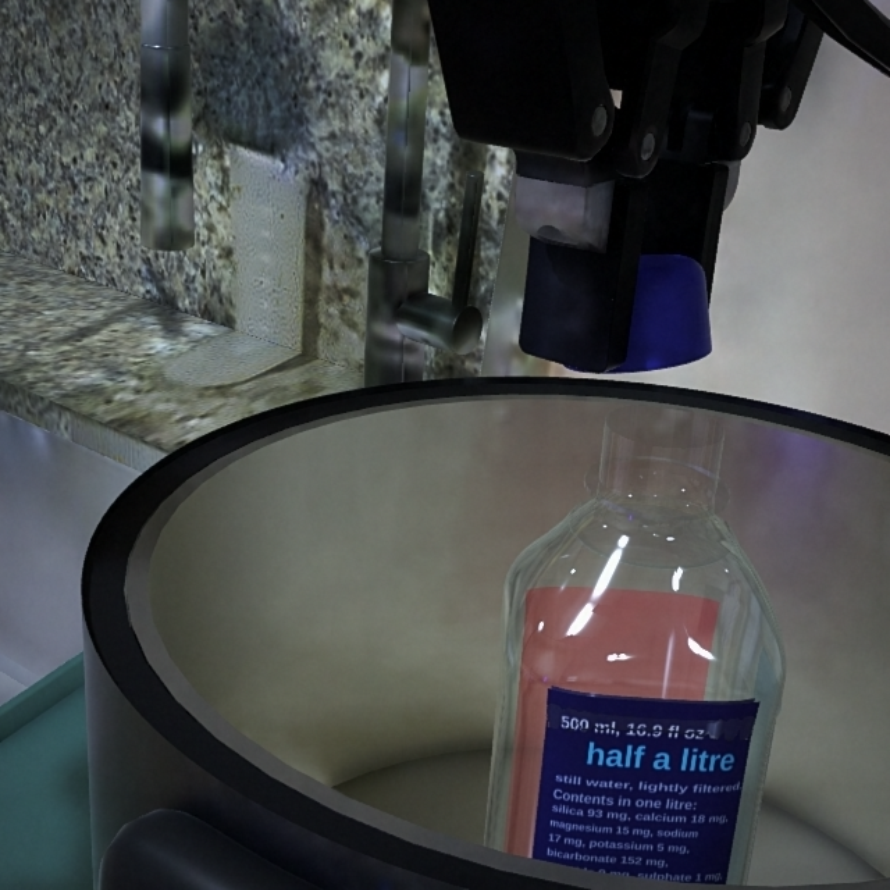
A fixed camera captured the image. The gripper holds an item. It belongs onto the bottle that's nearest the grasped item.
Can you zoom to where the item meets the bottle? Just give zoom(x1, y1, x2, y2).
zoom(460, 250, 760, 550)
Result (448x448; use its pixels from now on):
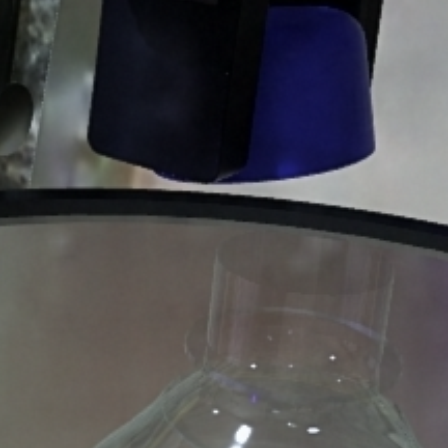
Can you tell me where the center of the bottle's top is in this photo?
(304,261)
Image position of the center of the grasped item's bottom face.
(263,160)
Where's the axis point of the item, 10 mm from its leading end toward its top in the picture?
(257,90)
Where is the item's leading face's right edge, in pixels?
(375,150)
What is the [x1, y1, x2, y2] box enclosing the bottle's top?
[216, 230, 394, 295]
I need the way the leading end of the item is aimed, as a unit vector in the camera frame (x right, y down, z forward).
[0.12, 0.96, 0.23]
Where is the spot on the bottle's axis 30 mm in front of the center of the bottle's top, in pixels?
(331,59)
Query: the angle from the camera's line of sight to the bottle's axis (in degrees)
69°
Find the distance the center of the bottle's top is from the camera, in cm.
30.4 cm
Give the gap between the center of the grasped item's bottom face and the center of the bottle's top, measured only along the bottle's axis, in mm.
14 mm
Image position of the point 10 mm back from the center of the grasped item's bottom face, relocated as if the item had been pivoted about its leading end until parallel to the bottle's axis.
(271,92)
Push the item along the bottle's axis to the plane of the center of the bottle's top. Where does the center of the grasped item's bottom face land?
(252,255)
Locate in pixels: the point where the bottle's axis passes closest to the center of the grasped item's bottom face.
(317,166)
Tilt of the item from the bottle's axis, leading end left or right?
right
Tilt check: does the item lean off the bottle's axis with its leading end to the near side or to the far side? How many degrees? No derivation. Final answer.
near side, 7°
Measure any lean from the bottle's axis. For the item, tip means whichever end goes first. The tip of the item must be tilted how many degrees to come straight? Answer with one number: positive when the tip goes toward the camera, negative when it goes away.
-7°
